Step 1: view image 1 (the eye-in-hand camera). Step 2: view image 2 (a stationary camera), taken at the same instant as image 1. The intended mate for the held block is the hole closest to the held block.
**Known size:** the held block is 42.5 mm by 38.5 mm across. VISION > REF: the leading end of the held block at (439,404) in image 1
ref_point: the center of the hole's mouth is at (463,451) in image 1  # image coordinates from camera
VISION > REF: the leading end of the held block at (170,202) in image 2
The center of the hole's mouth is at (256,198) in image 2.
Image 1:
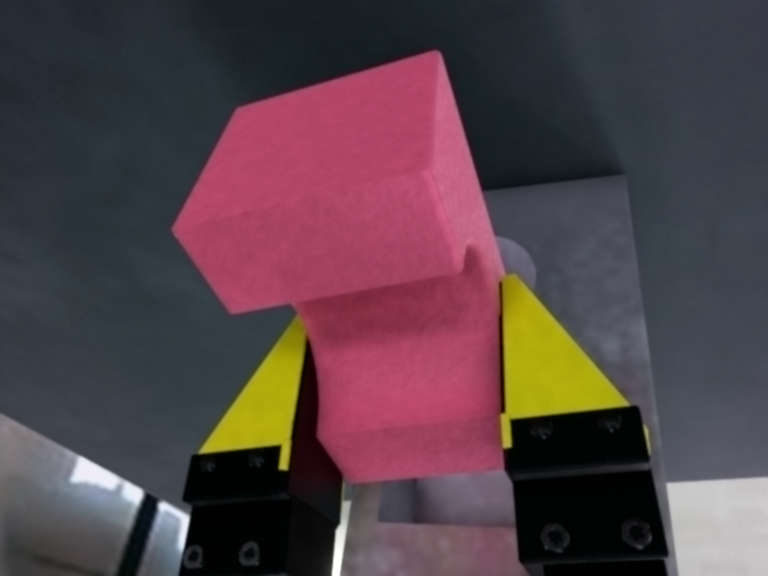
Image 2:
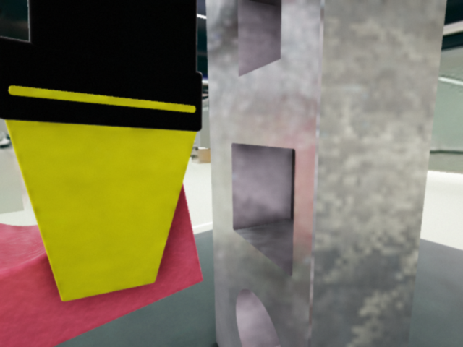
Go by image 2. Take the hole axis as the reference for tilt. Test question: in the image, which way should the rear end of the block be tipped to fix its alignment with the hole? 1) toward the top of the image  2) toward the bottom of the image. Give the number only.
1
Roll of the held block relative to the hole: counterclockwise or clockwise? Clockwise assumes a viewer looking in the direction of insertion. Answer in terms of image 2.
counterclockwise
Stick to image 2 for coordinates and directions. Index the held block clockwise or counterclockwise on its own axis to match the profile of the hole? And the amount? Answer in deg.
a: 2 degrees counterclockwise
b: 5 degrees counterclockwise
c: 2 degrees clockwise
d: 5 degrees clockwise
d
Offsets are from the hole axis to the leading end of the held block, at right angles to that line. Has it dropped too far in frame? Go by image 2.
No
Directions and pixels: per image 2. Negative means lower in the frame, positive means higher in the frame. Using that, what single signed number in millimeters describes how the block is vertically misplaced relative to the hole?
+2.9 mm
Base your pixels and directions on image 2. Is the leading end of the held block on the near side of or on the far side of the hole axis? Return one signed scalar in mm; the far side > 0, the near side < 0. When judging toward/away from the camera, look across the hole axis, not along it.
0.1
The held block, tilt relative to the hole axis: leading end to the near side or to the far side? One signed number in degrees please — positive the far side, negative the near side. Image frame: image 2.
1
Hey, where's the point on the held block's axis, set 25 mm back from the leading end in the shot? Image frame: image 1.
(408,336)
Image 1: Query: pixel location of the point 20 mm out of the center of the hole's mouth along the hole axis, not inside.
(447,419)
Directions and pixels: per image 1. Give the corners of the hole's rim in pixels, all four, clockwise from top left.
(395,389), (544,385), (546,529), (376,522)
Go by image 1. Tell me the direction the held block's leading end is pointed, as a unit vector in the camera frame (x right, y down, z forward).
[0.33, 0.70, 0.63]
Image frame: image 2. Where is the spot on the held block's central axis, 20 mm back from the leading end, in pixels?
(106,220)
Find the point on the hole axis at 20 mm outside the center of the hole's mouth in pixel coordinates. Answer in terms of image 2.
(207,205)
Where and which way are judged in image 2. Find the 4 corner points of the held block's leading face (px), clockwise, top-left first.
(147,147), (176,143), (204,281), (167,238)
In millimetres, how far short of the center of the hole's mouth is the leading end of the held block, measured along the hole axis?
32.9 mm
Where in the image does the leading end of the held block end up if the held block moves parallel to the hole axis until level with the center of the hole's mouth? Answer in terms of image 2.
(255,191)
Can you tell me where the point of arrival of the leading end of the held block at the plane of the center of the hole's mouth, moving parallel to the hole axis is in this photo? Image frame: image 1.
(465,461)
